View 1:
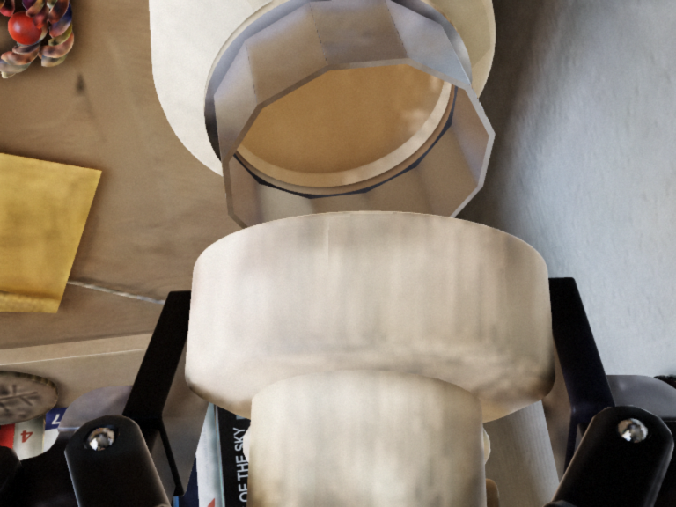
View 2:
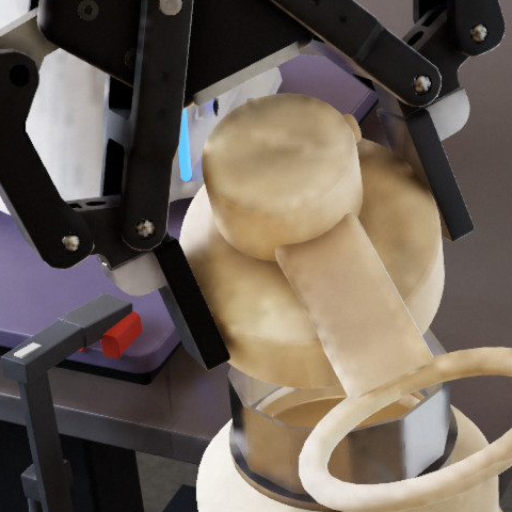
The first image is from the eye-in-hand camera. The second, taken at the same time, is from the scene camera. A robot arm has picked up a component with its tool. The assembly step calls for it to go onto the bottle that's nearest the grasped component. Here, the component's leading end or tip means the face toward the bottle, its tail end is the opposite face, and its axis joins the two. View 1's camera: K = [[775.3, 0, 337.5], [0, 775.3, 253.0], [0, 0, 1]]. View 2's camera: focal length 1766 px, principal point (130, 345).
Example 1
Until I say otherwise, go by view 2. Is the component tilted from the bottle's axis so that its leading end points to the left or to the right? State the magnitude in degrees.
right, 4 deg
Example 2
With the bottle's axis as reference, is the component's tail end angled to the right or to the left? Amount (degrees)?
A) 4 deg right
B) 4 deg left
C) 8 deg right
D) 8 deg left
B
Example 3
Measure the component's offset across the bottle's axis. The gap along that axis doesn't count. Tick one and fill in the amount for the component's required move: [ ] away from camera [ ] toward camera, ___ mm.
Away from camera, 1.4 mm
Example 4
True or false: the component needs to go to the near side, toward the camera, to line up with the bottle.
False
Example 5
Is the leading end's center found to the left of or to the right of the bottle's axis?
left
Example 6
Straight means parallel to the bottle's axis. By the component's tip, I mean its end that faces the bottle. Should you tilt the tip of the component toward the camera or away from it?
toward
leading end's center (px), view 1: (368, 277)
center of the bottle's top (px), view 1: (359, 174)
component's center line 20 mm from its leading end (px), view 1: (368, 375)
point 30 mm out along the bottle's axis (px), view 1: (389, 273)
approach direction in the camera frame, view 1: [-0.19, -0.74, 0.65]
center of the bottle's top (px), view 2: (337, 366)
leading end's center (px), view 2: (316, 281)
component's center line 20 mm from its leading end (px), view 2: (308, 240)
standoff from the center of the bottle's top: 30.3 mm
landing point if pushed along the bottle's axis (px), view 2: (323, 369)
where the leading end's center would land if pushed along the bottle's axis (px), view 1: (341, 177)
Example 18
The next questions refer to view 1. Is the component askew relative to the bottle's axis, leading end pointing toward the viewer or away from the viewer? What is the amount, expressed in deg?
toward, 19 deg
